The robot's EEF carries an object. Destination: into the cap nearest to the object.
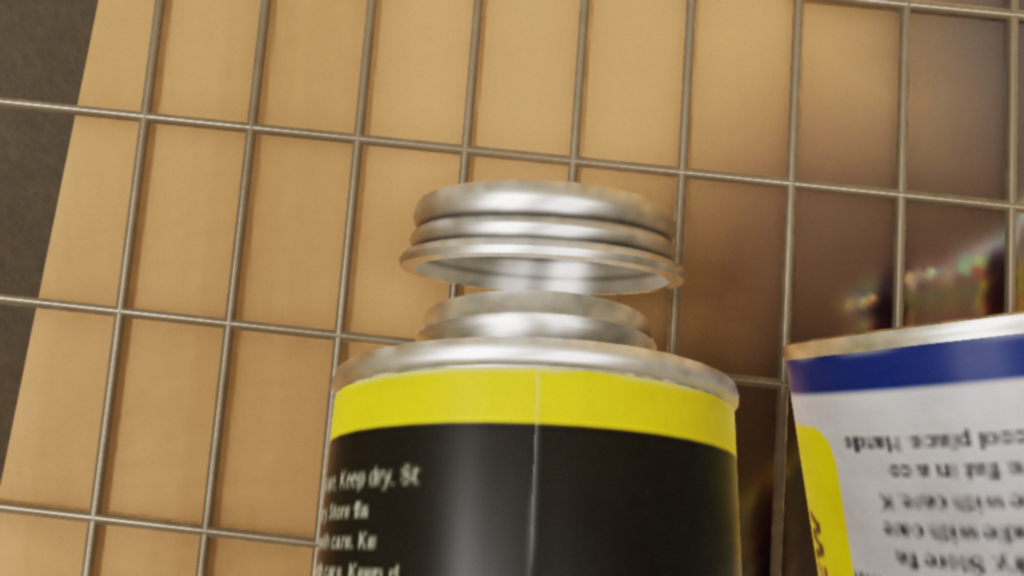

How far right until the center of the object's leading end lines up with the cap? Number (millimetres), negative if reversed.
0.4
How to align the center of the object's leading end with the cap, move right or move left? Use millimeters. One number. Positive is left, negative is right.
-0.4
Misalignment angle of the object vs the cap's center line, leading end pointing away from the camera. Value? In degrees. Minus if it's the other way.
12
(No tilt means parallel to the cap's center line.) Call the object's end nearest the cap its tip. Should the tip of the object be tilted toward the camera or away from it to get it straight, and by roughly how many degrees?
Toward the camera, 12°
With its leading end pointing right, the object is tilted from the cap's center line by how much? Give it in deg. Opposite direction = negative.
-1
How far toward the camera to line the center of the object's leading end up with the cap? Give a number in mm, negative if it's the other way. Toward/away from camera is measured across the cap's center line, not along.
4.7
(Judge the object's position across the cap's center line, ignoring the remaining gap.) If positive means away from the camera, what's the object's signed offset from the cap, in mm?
+4.7 mm
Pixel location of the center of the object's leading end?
x=536, y=326
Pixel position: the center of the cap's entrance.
x=540, y=277
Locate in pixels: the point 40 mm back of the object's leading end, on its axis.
x=528, y=563
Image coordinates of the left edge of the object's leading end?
x=423, y=322
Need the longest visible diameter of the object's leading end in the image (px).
226 px
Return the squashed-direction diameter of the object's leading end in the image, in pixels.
65 px
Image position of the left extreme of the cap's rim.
x=415, y=270
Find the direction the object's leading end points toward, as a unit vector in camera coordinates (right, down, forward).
[0.04, -0.94, 0.33]
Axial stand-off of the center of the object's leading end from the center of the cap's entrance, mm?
8.1 mm
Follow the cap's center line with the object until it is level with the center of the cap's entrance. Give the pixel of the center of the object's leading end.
x=538, y=281
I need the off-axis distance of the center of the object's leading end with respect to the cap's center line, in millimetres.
4.7 mm
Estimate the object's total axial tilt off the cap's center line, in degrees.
12°
